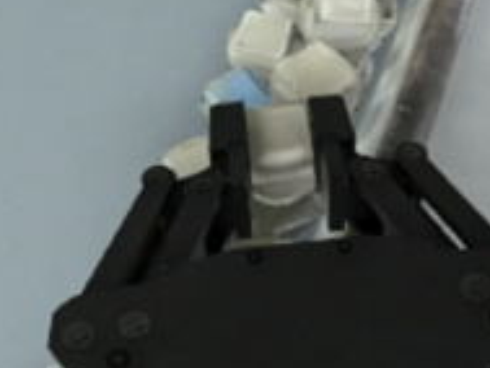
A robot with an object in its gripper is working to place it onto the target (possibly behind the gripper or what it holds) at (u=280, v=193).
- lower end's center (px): (276, 174)
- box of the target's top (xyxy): [235, 152, 325, 236]
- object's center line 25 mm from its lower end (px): (278, 139)
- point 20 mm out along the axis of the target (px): (283, 170)
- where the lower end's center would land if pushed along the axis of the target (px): (275, 186)
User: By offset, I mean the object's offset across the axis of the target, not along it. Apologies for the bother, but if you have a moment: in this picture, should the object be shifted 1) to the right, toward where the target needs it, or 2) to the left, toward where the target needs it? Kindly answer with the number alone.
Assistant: 1
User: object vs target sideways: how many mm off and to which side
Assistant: 2 mm, left
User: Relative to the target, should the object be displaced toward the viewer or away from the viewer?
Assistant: Toward the viewer
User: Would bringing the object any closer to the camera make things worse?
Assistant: No
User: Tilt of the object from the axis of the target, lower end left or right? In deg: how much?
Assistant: right, 1°
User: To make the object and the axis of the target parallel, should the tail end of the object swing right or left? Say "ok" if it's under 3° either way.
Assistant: ok
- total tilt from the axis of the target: 2°
